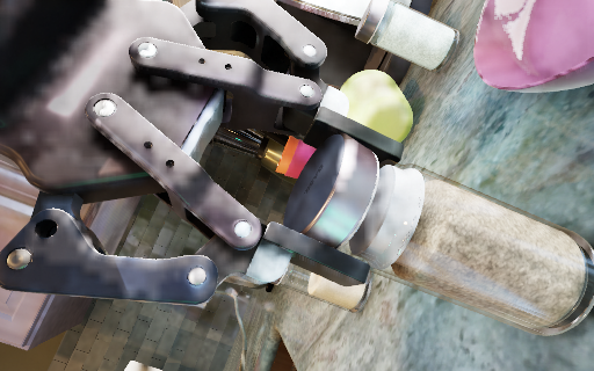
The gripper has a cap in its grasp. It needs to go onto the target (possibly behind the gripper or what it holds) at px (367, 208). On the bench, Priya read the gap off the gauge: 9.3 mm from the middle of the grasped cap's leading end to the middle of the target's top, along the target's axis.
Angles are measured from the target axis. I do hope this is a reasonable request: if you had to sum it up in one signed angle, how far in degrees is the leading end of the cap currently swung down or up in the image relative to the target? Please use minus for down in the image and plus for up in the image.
-5°
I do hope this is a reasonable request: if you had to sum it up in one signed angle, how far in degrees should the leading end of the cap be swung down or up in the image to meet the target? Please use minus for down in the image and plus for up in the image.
+5°
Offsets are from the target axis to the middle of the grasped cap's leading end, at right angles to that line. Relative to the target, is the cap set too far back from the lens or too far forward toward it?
Too far back from the lens, 2.7 mm.
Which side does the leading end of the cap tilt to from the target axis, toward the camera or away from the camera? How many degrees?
11 degrees away
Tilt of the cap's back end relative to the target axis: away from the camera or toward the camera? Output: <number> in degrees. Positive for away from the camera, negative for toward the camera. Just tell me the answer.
-11
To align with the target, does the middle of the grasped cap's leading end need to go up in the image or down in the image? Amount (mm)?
1.6 mm up
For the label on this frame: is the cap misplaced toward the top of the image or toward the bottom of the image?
Bottom
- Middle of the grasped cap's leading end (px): (342, 202)
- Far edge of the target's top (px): (354, 203)
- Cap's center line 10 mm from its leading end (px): (320, 191)
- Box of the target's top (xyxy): [344, 159, 395, 258]
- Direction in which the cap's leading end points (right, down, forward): [0.85, 0.44, 0.28]
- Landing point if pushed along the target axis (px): (364, 211)
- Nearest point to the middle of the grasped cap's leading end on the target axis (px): (345, 199)
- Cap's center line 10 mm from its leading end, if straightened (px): (318, 192)
